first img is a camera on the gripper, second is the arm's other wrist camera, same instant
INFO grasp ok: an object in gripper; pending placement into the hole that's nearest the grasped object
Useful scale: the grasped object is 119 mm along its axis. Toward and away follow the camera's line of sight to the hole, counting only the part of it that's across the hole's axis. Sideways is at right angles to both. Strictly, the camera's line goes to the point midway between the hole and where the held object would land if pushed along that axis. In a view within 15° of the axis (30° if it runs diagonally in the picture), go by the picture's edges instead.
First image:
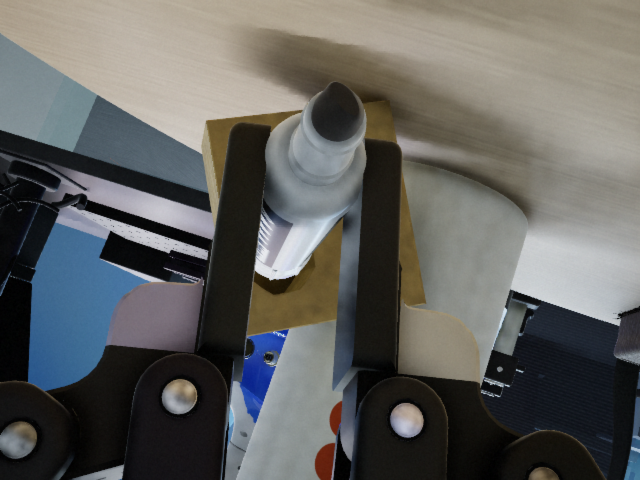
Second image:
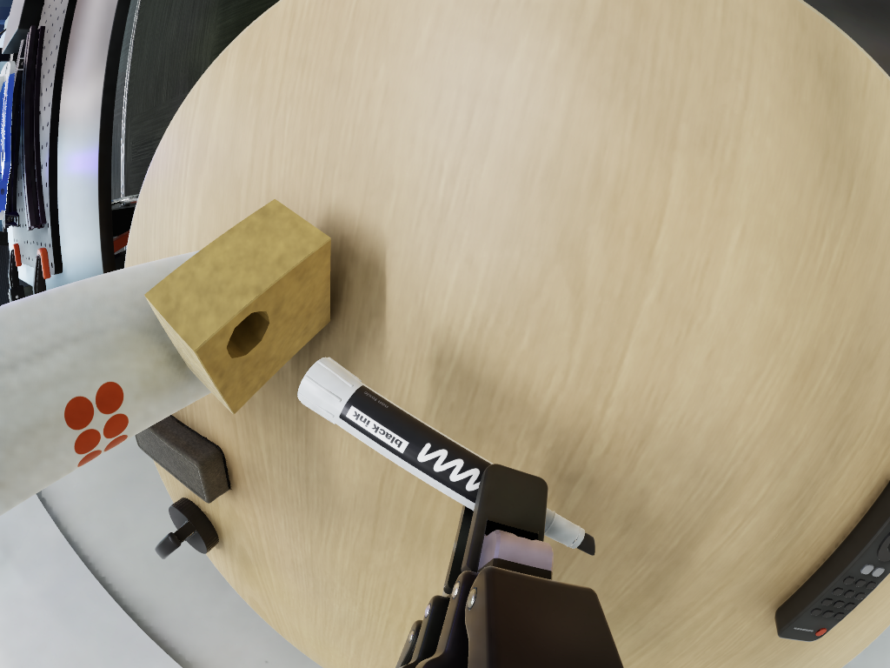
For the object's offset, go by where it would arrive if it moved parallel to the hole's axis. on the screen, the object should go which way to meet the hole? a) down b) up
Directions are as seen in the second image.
a

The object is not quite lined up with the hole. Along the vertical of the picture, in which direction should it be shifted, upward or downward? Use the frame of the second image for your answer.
Downward

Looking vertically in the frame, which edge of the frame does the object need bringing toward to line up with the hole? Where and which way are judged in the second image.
The bottom edge

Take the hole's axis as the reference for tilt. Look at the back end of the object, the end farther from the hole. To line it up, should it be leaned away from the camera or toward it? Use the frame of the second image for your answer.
Away

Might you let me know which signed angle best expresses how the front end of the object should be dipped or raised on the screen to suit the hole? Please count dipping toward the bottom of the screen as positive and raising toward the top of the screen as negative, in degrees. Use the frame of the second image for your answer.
-5°

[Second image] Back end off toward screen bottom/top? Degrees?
Toward screen top, 5°

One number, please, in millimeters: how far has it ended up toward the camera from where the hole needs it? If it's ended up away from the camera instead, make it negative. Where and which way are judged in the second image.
+5.5 mm

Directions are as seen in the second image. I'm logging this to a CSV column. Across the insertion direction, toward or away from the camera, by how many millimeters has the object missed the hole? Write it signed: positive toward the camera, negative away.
5.5

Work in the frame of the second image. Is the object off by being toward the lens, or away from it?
Toward the lens, 5.5 mm.
